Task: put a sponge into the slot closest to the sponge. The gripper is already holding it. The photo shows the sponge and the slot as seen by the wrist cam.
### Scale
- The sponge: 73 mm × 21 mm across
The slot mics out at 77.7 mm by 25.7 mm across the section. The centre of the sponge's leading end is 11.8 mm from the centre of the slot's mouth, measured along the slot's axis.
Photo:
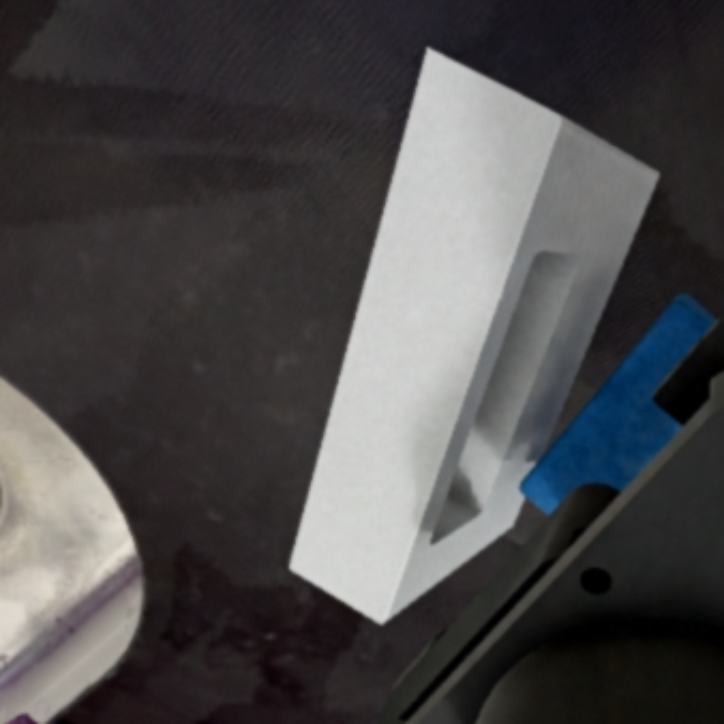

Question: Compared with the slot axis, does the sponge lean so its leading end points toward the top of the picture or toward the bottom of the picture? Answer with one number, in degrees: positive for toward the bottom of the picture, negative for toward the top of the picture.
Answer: -11.0
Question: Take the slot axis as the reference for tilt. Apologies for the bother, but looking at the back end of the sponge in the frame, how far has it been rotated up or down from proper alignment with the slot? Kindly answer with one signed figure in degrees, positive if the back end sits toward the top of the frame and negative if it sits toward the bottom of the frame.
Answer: -11.0°
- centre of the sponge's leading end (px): (596, 391)
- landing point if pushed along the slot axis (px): (561, 372)
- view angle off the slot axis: 69.2 deg
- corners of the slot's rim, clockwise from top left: (535, 250), (583, 254), (482, 513), (427, 548)
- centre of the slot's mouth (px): (504, 403)
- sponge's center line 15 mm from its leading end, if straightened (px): (642, 416)
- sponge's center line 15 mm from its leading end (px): (637, 425)
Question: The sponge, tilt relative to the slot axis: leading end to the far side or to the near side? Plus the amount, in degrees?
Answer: 14.6 deg to the near side
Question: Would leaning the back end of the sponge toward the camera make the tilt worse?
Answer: No
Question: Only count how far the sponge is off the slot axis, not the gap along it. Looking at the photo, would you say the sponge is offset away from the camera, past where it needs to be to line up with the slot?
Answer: Yes
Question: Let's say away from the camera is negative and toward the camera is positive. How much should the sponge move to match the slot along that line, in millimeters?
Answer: +27.0 mm
